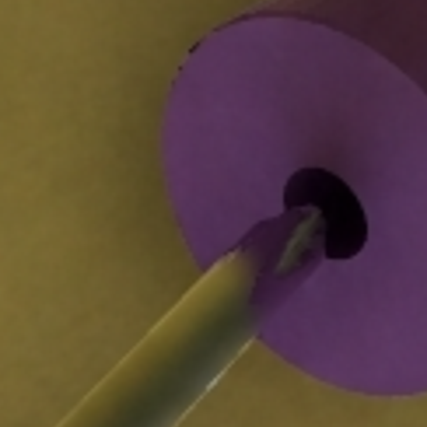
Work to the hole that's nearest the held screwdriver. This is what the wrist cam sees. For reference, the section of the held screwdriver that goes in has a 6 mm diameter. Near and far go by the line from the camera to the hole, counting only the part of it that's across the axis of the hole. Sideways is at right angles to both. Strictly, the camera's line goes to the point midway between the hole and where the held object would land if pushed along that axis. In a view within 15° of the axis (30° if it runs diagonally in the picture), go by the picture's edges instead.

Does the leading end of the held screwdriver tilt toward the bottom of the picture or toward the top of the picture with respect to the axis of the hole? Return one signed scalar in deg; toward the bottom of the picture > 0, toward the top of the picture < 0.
-7

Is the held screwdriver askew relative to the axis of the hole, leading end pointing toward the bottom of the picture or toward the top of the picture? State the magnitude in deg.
Up, 7°

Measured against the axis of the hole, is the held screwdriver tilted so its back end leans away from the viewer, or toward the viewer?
Toward

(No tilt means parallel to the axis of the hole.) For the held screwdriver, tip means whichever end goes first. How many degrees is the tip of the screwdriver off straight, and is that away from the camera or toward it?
7°, away from the camera
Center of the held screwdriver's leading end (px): [313, 217]
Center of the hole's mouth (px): [325, 213]
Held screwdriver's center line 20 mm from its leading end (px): [193, 345]
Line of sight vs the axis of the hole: 47°
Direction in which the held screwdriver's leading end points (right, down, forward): [0.41, -0.51, 0.75]
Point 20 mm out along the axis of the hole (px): [167, 329]
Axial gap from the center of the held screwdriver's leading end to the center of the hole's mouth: 1.5 mm
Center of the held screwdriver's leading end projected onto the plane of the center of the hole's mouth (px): [324, 209]
